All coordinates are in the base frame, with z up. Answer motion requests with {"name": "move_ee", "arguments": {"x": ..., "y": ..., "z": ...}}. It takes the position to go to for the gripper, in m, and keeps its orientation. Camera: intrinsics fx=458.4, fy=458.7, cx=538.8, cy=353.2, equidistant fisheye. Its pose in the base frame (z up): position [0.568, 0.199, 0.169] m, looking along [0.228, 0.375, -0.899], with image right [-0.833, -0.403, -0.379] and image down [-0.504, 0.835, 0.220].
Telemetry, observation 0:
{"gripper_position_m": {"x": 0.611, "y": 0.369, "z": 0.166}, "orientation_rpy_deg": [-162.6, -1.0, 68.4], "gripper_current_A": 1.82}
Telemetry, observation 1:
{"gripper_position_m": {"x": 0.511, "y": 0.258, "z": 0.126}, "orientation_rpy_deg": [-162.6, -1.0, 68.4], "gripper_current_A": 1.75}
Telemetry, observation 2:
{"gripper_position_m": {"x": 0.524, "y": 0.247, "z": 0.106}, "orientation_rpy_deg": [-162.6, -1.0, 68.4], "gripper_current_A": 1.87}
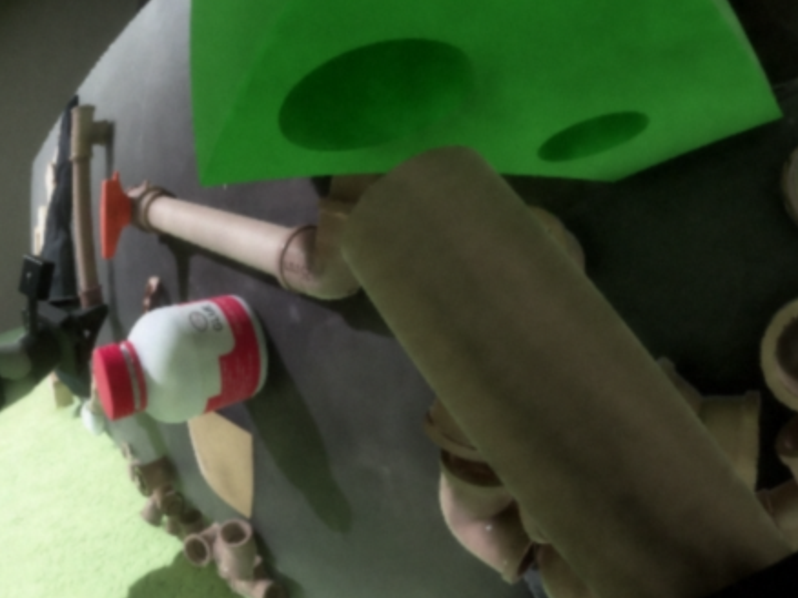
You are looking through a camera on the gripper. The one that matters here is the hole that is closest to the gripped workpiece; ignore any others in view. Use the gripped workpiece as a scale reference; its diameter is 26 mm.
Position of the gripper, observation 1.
{"x": 0.511, "y": 0.258, "z": 0.126}
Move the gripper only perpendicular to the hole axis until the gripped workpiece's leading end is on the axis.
{"name": "move_ee", "arguments": {"x": 0.521, "y": 0.244, "z": 0.113}}
